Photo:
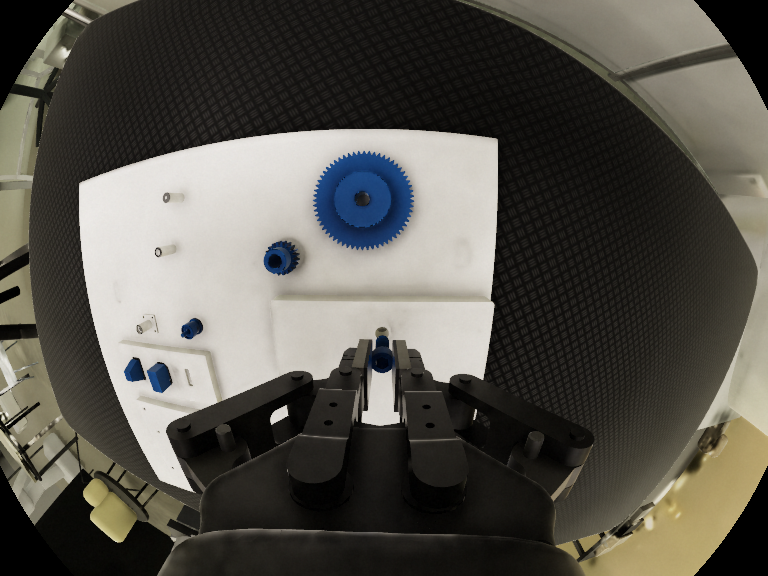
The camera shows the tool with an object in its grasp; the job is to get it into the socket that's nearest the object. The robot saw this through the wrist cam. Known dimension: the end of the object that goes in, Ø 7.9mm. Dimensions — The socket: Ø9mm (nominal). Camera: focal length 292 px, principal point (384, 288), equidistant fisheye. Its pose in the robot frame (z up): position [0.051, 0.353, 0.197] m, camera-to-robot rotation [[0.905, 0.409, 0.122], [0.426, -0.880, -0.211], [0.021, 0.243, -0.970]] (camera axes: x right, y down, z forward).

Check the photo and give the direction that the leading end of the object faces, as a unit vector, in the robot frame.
[0.02, 0.01, -1.00]

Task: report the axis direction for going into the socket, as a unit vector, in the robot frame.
[0.00, 0.00, -1.00]

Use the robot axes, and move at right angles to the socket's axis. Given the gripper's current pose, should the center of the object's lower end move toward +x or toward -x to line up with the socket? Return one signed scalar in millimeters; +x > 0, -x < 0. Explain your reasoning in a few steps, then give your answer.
Move to the right ≈ 0.0 mm, along [0.89, 0.46, 0.00]
Move further from the camera ≈ 1.6 mm, along [0.46, -0.89, 0.00]
x: 0.0 × 0.89 + 1.6 × 0.46 = 0.7 mm
Answer: 0.7

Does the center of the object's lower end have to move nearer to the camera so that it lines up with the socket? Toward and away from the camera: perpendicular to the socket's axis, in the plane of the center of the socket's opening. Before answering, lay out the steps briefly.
Leading end at (382, 340), socket at (382, 333)
Gap along the axis ≈ 15.3 mm
Pushed straight in, it lands at (382, 331)
Its miss has a component of 2.3 px nearer to the camera
Scale that way ≈ 1.4 px/mm
Offset = 2.3 / 1.4 = 1.6 mm
Answer: No

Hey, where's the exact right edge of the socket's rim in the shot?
(389, 333)

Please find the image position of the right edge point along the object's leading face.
(388, 340)

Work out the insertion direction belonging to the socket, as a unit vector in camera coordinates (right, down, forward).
[-0.02, -0.24, 0.97]

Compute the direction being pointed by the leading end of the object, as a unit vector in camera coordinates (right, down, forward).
[0.00, -0.25, 0.97]

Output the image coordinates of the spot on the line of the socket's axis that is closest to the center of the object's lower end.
(382, 343)

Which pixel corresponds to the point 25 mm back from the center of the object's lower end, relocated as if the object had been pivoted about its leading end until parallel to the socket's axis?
(383, 360)
